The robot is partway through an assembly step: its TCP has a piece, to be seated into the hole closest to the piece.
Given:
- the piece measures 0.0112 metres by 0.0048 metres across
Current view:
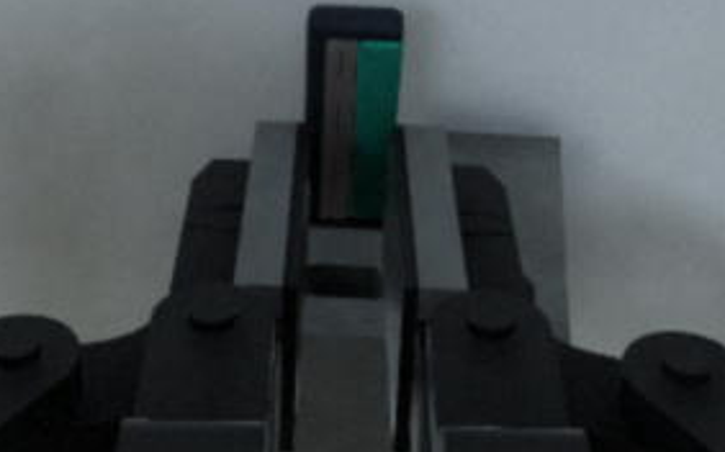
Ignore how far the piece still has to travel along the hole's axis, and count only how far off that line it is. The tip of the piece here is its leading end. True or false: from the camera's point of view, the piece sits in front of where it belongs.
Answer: True
